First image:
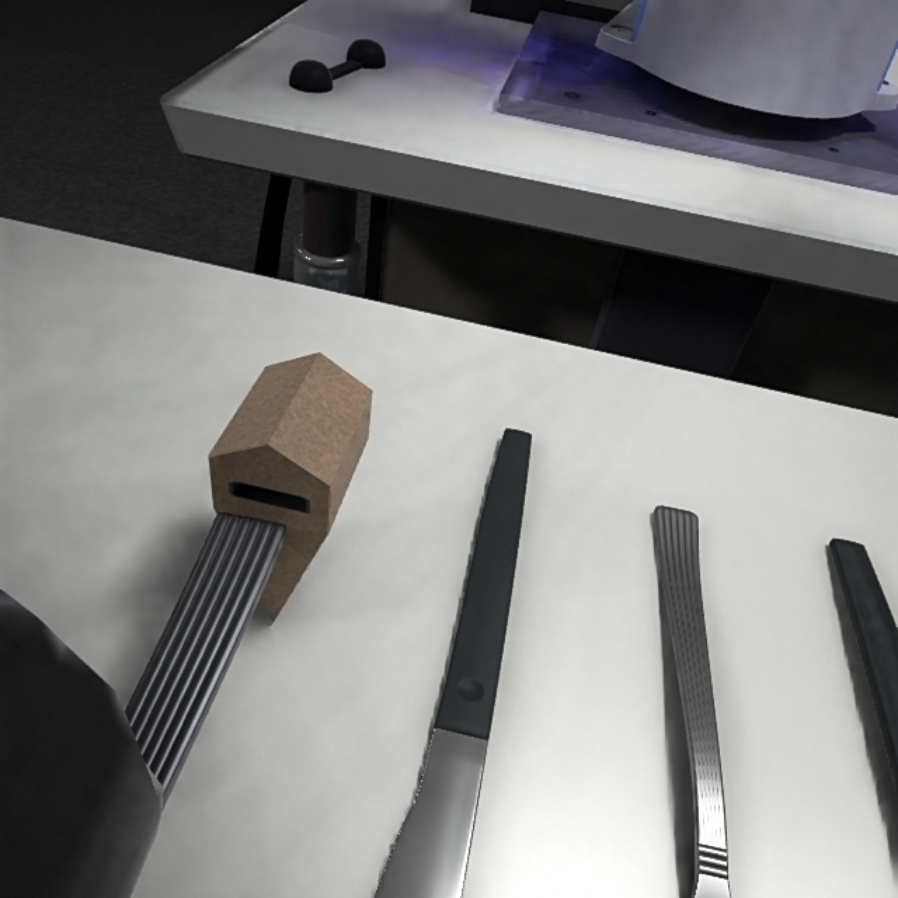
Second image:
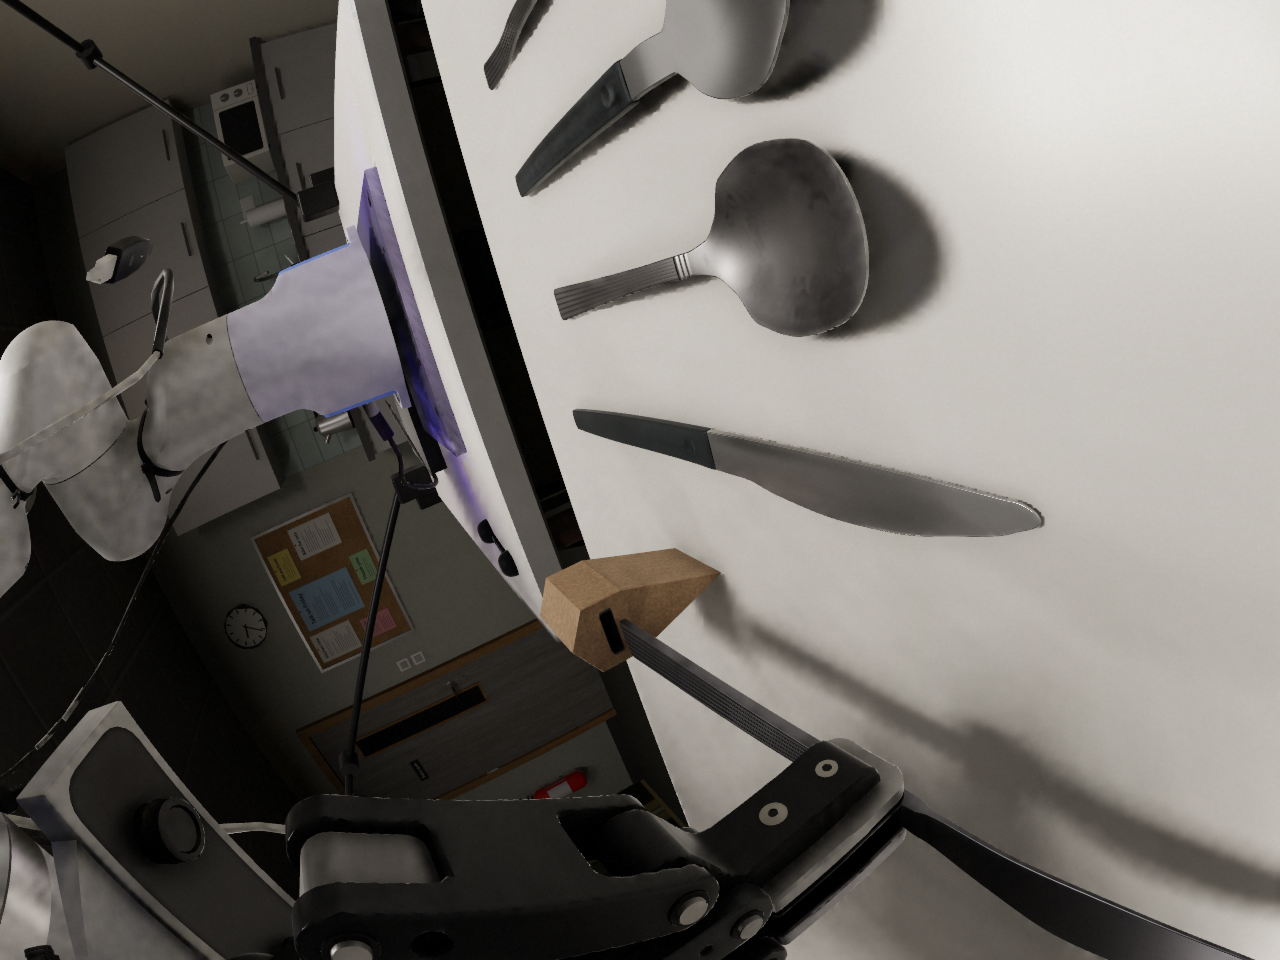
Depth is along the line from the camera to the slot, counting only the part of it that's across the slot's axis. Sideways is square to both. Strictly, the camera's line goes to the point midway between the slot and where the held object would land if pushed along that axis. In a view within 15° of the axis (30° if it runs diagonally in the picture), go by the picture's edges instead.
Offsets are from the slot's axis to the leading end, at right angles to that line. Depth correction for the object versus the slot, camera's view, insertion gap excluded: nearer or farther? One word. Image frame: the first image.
nearer
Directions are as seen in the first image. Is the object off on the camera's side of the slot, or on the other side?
the other side
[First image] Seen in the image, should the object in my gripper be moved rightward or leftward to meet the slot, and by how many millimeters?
Rightward, 0.8 mm
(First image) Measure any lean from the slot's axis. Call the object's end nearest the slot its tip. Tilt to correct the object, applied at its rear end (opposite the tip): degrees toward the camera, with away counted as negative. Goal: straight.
3°
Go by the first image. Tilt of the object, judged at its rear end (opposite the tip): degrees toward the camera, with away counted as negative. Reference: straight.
-3°
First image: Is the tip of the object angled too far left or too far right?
Too far left
